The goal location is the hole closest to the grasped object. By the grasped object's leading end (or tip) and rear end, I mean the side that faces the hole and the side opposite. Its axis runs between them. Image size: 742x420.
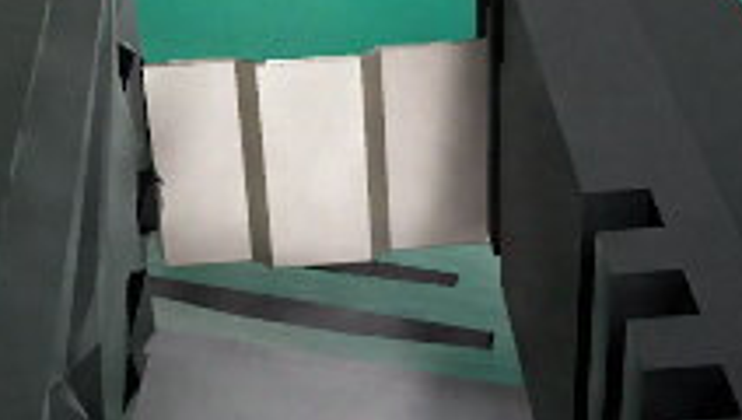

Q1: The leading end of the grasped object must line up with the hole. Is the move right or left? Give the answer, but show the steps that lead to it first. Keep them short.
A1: Leading end at [336, 248], hole at [311, 314]
Gap along the axis ≈ 3.5 mm
Pushed straight in, it lands at [323, 318]
Its miss has a component of 12.8 px right
Scale that way ≈ 20.89 px/mm
Offset = 12.8 / 20.89 = 0.6 mm
=> left
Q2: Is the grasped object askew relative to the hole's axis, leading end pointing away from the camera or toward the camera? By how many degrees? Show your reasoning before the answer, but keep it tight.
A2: If it were straight, the grasped object would be seen about 78° from end-on
It's seen about 62° from end-on
Its rear end leans 78 - 62 = 16° toward the camera, so its leading end points away from the camera
=> 16 deg away
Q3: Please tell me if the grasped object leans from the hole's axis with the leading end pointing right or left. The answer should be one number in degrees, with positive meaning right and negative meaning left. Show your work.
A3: Leading end at [336, 248]
10 mm back along its center line: [324, 52]
If it were straight, that would be at [376, 42]
The difference has a component of 48.7 px left
At about 21.87 px/mm, that's 48.7 / 21.87 = 2.2 mm
Its rear end leans asin(2.2 / 10) = 13° that way, so its leading end points right
=> 13
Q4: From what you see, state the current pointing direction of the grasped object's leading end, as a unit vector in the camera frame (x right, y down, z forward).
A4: [0.06, 0.91, 0.40]
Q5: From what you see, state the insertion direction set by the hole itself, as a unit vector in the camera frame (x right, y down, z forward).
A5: [-0.18, 0.97, 0.13]
